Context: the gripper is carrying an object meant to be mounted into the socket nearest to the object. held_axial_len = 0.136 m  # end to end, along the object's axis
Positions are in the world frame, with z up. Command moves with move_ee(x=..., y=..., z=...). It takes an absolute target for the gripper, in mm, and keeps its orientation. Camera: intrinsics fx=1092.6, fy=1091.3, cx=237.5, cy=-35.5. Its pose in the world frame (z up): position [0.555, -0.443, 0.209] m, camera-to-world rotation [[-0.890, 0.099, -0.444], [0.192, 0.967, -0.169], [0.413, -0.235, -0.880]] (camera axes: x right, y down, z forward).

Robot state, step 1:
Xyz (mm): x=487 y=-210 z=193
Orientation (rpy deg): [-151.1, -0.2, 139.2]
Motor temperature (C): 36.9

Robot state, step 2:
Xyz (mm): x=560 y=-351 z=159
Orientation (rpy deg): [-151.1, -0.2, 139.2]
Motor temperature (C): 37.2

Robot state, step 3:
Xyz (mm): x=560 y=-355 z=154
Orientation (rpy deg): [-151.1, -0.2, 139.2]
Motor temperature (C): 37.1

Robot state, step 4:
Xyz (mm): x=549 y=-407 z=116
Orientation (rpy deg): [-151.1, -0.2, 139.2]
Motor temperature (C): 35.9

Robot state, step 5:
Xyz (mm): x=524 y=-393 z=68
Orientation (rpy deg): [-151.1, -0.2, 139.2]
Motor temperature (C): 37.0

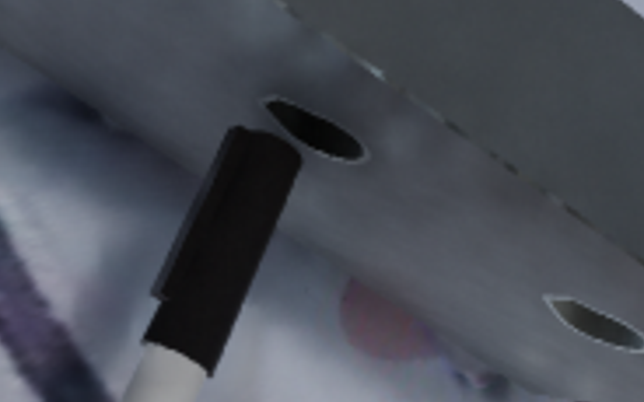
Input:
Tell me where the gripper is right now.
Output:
x=524 y=-393 z=68
